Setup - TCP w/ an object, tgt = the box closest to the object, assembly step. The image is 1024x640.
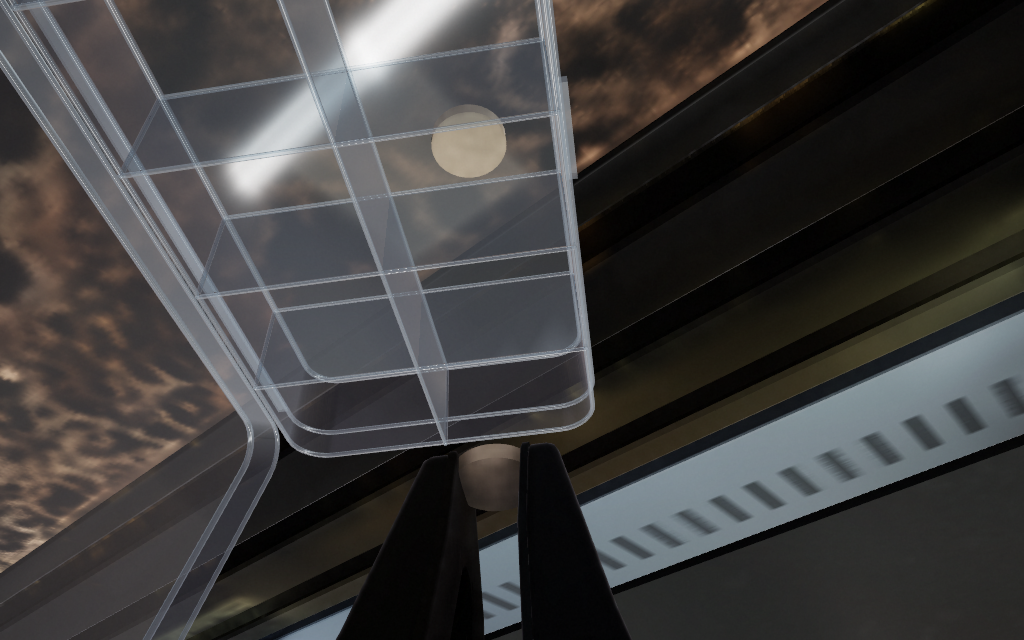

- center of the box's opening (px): (489, 313)
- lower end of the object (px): (495, 464)
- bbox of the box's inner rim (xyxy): [384, 249, 583, 367]
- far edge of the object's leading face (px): (495, 489)
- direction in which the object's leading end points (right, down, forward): [-0.03, -0.66, 0.75]
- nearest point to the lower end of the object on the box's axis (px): (494, 469)
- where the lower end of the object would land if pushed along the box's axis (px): (490, 306)
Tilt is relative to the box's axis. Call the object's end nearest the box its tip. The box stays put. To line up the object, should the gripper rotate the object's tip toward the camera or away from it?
Rotate the tip 7° toward the camera.
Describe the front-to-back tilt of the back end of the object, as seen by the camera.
Leaning toward the camera
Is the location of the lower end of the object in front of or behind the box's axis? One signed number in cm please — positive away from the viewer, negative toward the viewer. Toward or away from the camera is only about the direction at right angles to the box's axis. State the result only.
-0.16
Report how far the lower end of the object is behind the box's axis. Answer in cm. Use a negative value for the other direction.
-0.16
